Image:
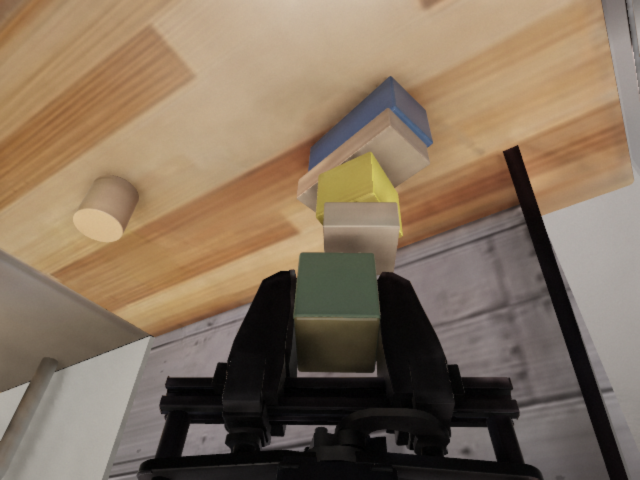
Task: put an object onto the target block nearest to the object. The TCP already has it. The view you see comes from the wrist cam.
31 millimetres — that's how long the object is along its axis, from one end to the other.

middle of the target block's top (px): [360, 252]
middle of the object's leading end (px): [336, 280]
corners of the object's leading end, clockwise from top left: [299, 250], [374, 251], [370, 307], [302, 306]
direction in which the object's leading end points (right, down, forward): [0.03, -0.64, 0.77]
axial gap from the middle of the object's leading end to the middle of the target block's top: 14.0 mm
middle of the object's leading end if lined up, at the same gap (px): [361, 280]
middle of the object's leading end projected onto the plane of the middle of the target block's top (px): [337, 252]
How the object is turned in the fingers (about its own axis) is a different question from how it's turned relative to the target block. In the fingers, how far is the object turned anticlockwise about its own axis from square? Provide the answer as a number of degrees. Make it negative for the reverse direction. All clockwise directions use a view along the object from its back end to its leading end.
0
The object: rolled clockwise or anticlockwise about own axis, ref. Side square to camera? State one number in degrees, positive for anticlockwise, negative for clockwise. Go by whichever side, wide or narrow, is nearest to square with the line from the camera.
0
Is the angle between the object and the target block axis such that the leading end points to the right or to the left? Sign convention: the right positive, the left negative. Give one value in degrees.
-1
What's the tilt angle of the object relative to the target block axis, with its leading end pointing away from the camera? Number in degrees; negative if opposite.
7
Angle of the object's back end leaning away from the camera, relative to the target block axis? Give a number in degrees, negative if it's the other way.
-7
